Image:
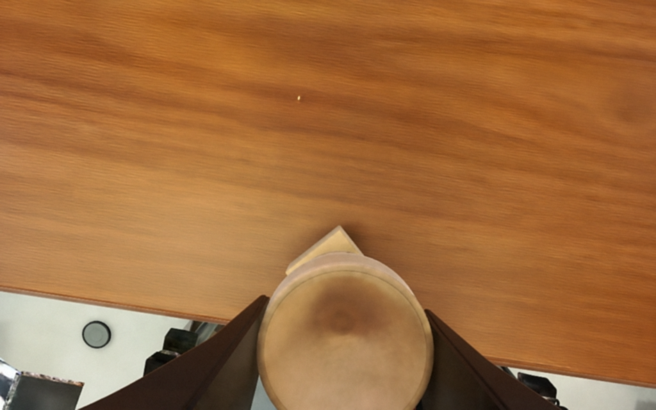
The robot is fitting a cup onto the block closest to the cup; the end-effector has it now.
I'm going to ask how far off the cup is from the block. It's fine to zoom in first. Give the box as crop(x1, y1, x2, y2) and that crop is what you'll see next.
crop(180, 120, 470, 410)
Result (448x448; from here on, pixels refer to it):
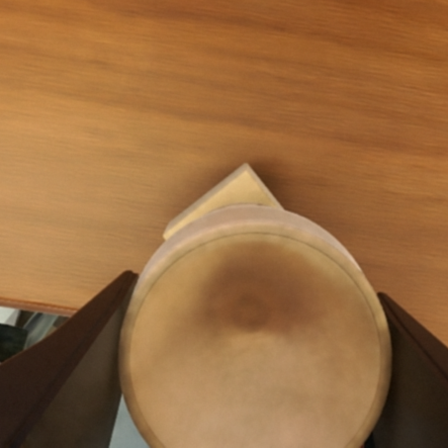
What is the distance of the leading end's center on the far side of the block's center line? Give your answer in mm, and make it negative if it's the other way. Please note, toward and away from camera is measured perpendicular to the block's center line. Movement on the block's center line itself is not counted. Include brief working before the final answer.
Leading end at (246, 282), block at (237, 244)
Gap along the axis ≈ 6.7 mm
Pushed straight on, it lands at (246, 274)
Its miss has a component of 29.8 px further from the camera
Scale that way ≈ 3.66 px/mm
Offset = 29.8 / 3.66 = 8.1 mm
So: 8.1
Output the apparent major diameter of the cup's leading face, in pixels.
161
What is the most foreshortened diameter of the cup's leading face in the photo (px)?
159
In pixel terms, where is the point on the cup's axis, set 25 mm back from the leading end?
(249, 308)
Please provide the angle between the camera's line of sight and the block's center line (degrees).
15
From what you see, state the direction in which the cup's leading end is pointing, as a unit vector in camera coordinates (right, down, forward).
[0.00, 0.00, 1.00]
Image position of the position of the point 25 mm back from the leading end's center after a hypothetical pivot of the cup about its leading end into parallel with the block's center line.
(247, 319)
